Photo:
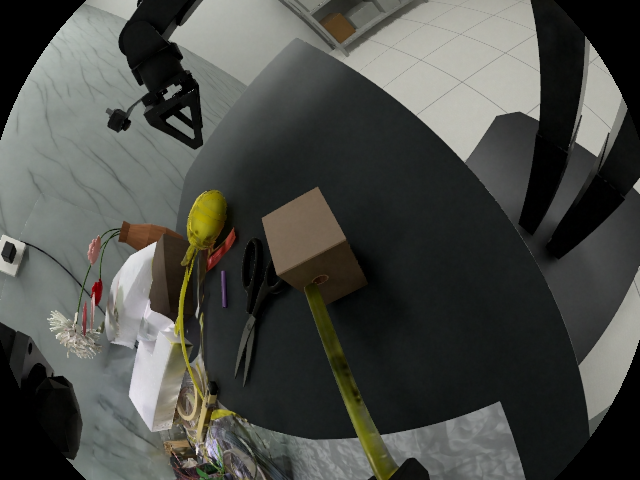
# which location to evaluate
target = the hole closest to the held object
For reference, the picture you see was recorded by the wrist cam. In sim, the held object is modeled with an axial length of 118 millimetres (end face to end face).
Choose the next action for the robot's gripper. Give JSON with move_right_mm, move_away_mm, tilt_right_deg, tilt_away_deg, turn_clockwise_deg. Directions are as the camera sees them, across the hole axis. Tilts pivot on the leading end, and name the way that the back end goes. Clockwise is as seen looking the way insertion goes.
{"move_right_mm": 6.2, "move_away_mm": 1.8, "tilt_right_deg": 0, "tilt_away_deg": 8, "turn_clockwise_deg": 0}
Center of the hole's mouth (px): (320, 279)
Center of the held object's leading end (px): (310, 285)
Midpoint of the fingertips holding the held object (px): (408, 467)
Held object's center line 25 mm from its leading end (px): (325, 325)
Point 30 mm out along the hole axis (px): (340, 329)
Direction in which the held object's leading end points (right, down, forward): [-0.31, -0.66, 0.68]
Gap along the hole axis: 1.7 mm
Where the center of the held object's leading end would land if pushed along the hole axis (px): (309, 282)
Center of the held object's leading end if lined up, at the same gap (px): (321, 282)
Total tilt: 7.7 degrees
